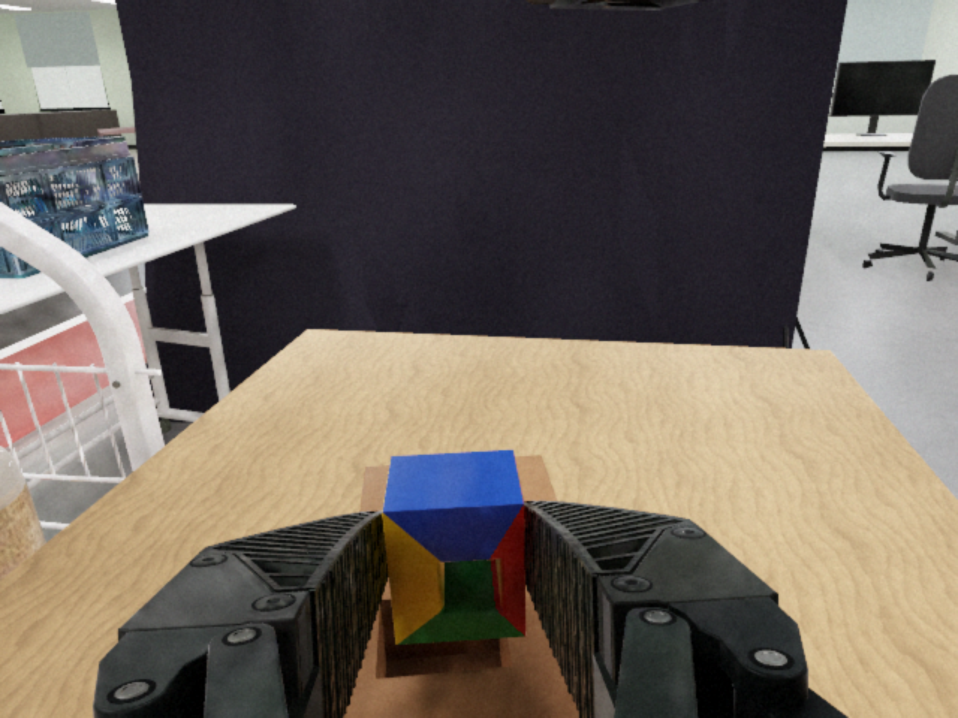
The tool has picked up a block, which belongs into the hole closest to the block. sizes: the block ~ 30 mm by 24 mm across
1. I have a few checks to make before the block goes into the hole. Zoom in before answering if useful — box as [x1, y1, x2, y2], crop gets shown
[290, 398, 610, 718]
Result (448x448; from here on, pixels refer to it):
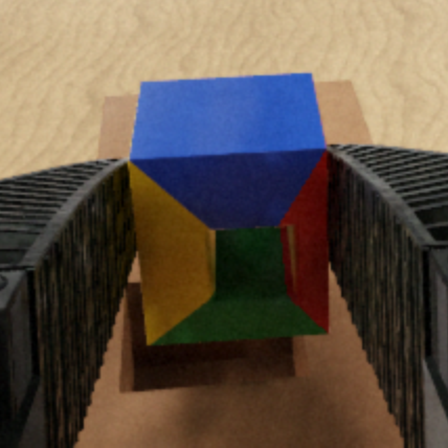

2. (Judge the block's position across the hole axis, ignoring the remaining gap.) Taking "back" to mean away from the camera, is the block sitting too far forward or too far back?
too far forward

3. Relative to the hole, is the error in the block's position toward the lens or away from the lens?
Toward the lens

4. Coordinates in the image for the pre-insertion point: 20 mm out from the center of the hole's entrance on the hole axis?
(207, 236)

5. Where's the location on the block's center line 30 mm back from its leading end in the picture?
(228, 143)

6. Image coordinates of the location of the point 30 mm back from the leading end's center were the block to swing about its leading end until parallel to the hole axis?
(231, 145)

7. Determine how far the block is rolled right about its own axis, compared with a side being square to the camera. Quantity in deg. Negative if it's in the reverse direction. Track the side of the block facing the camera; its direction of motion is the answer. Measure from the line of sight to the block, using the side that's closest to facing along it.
-1

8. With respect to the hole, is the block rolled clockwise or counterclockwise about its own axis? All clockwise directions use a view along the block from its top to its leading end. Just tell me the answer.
clockwise

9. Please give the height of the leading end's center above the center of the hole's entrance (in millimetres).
8.7 mm

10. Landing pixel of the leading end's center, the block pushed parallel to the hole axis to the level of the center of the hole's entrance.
(238, 328)

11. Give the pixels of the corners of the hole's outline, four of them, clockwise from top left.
(125, 282), (291, 269), (310, 375), (119, 393)

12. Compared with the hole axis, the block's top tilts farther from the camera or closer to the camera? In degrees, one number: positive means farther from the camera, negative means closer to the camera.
1

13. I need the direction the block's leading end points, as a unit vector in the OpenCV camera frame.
[0.04, 0.93, 0.36]

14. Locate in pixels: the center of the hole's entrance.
(212, 326)

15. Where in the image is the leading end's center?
(237, 290)

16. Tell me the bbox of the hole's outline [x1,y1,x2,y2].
[119, 269, 310, 393]

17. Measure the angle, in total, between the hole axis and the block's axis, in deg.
2 degrees
